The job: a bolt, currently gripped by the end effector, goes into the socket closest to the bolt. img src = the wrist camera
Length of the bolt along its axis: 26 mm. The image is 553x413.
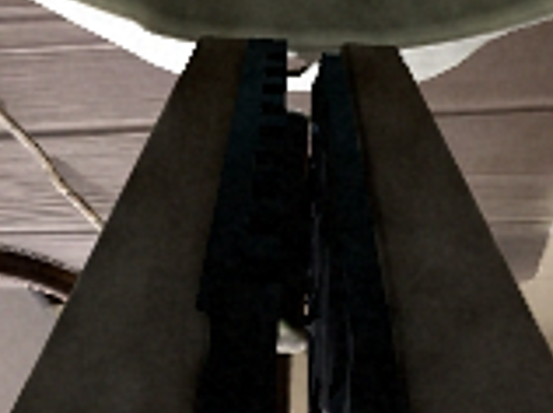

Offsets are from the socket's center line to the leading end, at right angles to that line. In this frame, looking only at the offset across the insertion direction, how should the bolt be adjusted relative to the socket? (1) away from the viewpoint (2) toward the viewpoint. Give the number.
2
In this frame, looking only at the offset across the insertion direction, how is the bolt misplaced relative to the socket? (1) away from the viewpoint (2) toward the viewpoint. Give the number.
1
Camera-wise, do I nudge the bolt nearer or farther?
nearer
